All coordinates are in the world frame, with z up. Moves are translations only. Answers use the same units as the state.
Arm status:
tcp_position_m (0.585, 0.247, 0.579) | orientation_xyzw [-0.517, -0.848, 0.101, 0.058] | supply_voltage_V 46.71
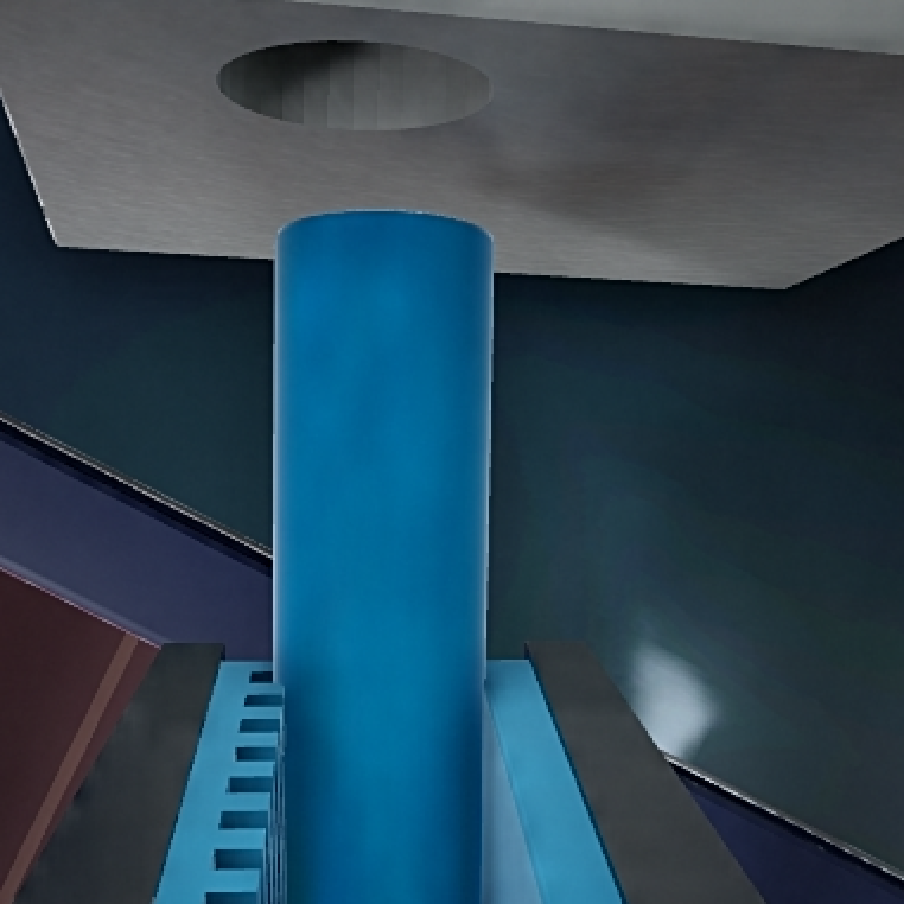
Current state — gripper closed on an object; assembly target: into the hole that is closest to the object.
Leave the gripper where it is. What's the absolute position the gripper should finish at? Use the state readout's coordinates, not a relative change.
(0.585, 0.247, 0.579)
